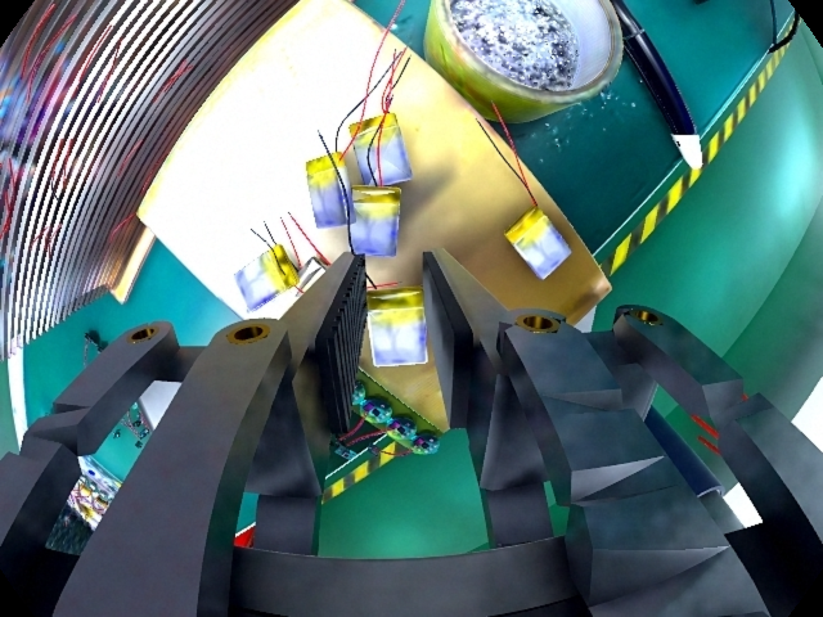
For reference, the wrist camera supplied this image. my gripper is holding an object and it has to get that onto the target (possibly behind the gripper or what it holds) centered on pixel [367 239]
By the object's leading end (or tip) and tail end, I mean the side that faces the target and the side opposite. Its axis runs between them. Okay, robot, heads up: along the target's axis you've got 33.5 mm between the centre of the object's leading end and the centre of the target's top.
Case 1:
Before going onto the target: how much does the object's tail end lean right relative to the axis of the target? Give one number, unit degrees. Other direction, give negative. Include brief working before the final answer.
Leading end at (359, 258)
10 mm back along its center line: (356, 267)
If it were straight, that would be at (356, 265)
The difference has a component of 0.3 px right
At about 3.24 px/mm, that's 0.3 / 3.24 = 0.1 mm
Its tail end leans asin(0.1 / 10) = 1° that way, so its leading end points left
Answer: 1

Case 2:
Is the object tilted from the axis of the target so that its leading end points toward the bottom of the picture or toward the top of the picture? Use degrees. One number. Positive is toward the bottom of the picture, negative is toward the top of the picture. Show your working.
Leading end at (359, 258)
10 mm back along its center line: (356, 267)
If it were straight, that would be at (356, 265)
The difference has a component of 1.9 px toward the bottom of the picture
At about 3.17 px/mm, that's 1.9 / 3.17 = 0.6 mm
Its tail end leans asin(0.6 / 10) = 3° that way, so its leading end points toward the top of the picture
Answer: -3

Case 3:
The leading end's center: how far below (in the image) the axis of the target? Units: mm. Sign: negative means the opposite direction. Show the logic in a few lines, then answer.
Leading end at (359, 258), target at (367, 239)
Gap along the axis ≈ 33.5 mm
Pushed straight on, it lands at (368, 241)
Its miss has a component of 1.6 px toward the bottom of the picture
Scale that way ≈ 2.28 px/mm
Offset = 1.6 / 2.28 = 0.7 mm
Answer: 0.7
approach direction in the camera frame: [-0.04, -0.36, 0.93]
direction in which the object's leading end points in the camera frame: [-0.05, -0.42, 0.91]
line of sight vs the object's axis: 17°
